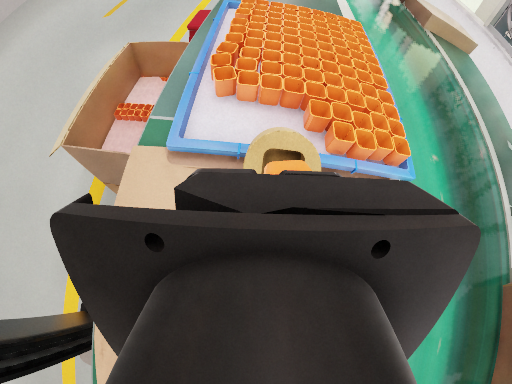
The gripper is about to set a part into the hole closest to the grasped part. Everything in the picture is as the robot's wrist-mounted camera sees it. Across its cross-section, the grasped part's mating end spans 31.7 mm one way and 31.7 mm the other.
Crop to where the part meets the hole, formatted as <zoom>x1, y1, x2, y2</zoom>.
<zoom>250, 120, 350, 220</zoom>
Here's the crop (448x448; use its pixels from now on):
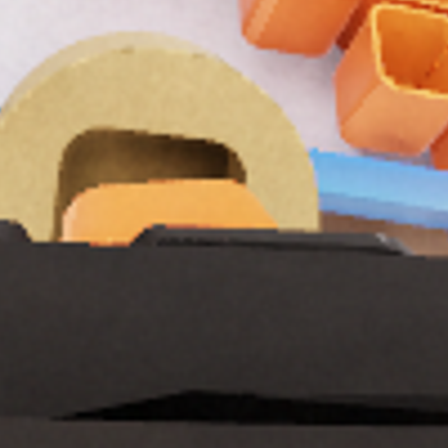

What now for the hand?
Turn the part 11° clockwise, as seen from its back end. Then slide it straight in.
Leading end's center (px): (164, 275)
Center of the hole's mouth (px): (146, 225)
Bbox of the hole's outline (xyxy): [43, 122, 252, 321]
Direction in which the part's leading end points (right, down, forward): [0.05, -0.34, 0.94]
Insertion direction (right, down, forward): [0.03, -0.36, 0.93]
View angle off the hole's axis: 16°

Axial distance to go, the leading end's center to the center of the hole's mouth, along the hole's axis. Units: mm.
Unclear from this far: roughly 20 to 40 mm. A closer look would settle it.
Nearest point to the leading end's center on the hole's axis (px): (161, 274)
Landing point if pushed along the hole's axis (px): (149, 226)
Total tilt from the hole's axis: 2°
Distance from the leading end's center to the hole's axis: 0.6 mm
